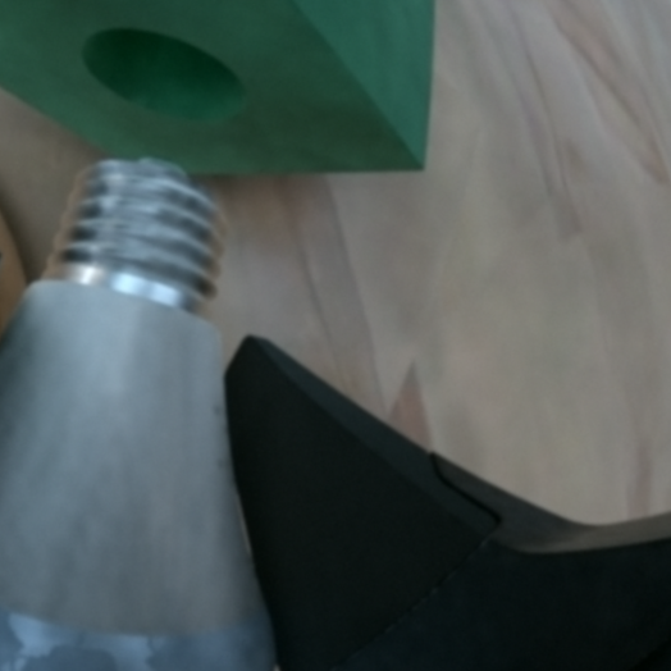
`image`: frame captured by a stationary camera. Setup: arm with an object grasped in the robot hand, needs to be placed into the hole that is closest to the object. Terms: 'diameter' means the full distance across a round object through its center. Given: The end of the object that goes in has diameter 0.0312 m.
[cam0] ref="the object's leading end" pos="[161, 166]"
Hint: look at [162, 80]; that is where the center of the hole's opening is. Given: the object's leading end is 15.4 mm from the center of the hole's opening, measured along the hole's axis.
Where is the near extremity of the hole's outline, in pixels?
[174, 37]

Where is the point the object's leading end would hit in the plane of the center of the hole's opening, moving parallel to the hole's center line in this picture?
[186, 90]

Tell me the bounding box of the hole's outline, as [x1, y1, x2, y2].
[81, 28, 246, 120]

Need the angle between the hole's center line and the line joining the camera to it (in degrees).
65

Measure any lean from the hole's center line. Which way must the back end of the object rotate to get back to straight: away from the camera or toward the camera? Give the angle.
Away from the camera, 14°

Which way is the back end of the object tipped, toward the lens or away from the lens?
Toward the lens

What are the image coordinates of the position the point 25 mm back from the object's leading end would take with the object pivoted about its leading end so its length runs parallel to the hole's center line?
[118, 305]
